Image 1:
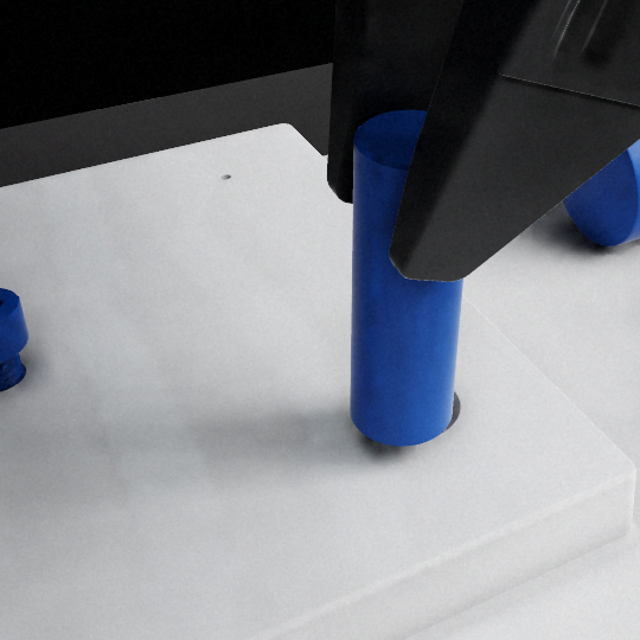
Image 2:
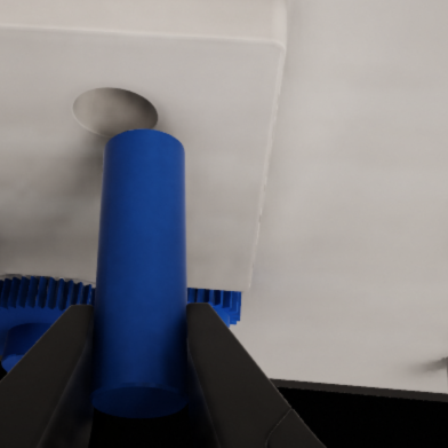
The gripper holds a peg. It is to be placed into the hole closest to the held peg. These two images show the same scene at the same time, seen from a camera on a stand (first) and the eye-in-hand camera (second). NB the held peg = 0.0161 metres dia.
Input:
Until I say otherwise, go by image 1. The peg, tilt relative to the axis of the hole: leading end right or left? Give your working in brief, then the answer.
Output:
Leading end at [401, 411]
30 mm back along its center line: [408, 256]
If it were straight, that would be at [392, 249]
The difference has a component of 15.7 px right
At about 6.98 px/mm, that's 15.7 / 6.98 = 2.2 mm
Its tail end leans asin(2.2 / 30) = 4° that way, so its leading end points left
=> Left
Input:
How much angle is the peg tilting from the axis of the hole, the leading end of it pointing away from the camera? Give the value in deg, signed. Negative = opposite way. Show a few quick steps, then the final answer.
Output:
If it were straight, the peg would be seen about 50° from end-on
It's seen about 46° from end-on
Its tail end leans 50 - 46 = 4° toward the camera, so its leading end points away from the camera
=> 4
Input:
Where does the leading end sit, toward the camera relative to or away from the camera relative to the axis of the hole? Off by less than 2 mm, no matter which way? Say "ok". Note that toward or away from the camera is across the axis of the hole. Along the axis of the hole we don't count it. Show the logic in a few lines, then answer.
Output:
Image 1: leading end at [401, 411], hole at [409, 406]
Image 2: leading end at [144, 151], hole at [115, 114]
Let g be the gap along the axis, d the offset away from image 1's camera, and s the offset to the right in image 1
s ≈ -1.4 mm
In image 1 it looks -0.6 mm out along the axis: 0.77 g + 0.64 d = -0.6
In image 2 it looks 6.9 mm across the axis (right is positive): -0.96 d + 0.27 s = 6.9
Solving: g = 5.5 mm, d = -7.6 mm
=> Toward
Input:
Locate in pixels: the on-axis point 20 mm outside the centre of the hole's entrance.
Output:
[404, 307]
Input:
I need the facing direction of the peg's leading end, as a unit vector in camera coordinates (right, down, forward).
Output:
[-0.07, 0.84, 0.54]
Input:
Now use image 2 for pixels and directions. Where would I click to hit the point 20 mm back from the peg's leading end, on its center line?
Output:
[142, 240]
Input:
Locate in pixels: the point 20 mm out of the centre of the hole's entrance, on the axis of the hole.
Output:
[101, 202]
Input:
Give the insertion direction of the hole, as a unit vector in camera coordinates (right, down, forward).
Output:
[0.09, -0.81, 0.58]
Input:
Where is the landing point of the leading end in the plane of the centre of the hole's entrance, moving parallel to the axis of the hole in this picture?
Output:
[147, 129]
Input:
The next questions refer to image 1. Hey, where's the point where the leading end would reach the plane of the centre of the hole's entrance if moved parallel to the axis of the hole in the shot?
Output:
[402, 437]
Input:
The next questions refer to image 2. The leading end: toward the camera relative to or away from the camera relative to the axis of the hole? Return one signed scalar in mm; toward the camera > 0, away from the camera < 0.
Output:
-3.5
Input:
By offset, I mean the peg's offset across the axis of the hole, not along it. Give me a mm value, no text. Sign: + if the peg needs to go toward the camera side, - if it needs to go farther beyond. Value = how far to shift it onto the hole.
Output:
3.5
